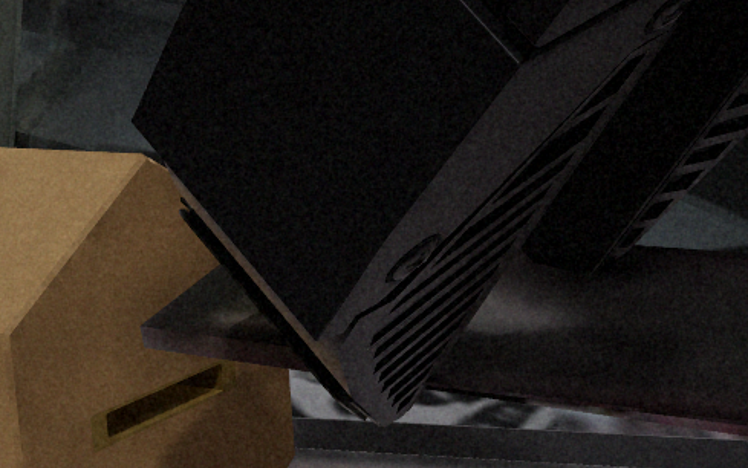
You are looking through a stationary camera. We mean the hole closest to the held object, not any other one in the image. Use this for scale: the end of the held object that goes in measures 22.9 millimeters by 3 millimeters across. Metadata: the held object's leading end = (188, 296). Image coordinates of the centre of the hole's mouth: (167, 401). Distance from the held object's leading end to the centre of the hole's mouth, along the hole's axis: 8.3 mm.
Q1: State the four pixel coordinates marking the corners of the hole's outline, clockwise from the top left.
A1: (106, 413), (221, 363), (223, 390), (108, 442)

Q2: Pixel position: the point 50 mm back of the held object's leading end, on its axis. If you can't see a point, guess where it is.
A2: (563, 328)

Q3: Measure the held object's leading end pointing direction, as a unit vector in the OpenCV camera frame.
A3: [-0.83, -0.05, 0.56]

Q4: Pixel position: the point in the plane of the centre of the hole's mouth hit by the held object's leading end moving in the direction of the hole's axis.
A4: (135, 291)

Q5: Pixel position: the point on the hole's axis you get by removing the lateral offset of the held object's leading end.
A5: (219, 408)

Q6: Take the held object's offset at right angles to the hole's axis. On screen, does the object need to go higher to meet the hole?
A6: No

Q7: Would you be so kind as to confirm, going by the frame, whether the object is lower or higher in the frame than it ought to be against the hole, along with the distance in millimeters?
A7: Higher, 13.1 mm

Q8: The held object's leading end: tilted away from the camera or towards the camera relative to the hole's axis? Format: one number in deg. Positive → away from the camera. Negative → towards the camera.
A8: 0

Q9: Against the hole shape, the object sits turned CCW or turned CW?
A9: CCW

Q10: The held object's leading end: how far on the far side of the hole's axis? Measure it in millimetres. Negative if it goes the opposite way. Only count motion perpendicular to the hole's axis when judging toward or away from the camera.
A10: -9.1

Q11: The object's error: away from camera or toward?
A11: Toward the camera.

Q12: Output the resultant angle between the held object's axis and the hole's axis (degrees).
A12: 1°
